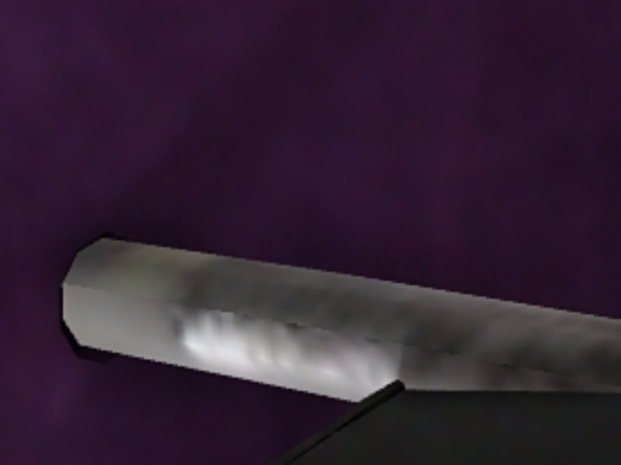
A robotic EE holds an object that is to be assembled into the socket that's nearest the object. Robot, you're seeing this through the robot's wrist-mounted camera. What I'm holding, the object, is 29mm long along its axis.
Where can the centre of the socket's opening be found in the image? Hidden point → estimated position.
(106, 297)
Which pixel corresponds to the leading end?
(103, 294)
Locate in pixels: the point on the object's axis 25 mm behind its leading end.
(572, 385)
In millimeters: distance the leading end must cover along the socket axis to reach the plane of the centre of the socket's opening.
0.4 mm
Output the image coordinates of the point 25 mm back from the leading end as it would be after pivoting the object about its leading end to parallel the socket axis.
(597, 393)
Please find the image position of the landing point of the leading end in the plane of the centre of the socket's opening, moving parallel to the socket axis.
(97, 292)
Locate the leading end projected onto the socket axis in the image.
(113, 298)
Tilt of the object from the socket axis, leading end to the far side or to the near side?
Far side
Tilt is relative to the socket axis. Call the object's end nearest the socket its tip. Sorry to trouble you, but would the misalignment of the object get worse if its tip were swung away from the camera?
Yes
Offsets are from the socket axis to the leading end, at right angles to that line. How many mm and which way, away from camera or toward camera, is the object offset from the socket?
0.7 mm toward the camera.
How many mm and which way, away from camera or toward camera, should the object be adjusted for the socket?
0.7 mm away from the camera.
